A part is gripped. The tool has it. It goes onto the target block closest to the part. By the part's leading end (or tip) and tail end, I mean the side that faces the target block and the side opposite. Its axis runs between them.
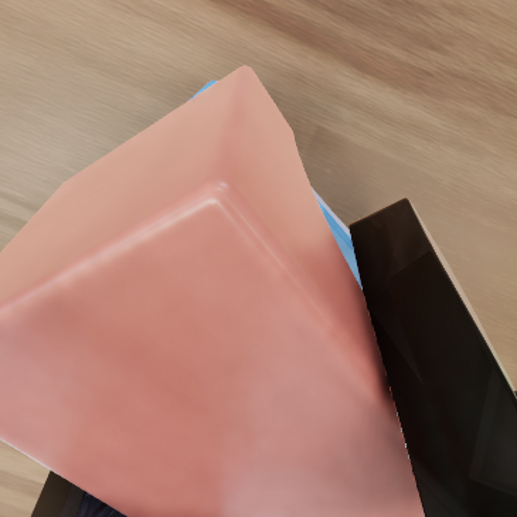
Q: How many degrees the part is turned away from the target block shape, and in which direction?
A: 8° clockwise
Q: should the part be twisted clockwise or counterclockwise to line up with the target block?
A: counterclockwise
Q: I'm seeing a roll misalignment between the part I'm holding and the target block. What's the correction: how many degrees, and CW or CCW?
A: 8° CCW
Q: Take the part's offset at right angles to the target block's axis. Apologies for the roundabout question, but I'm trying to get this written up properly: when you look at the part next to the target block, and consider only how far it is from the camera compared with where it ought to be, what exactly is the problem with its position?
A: It's too close to the camera
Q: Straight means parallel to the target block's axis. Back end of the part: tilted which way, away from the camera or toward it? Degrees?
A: Away from the camera, 15°
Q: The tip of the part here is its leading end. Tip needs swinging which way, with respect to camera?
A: Away from the camera.
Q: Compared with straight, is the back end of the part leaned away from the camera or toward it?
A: Away from the camera
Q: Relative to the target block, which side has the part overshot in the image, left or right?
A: Right
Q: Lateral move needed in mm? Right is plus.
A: -2.5 mm
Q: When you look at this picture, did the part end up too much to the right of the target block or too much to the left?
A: right
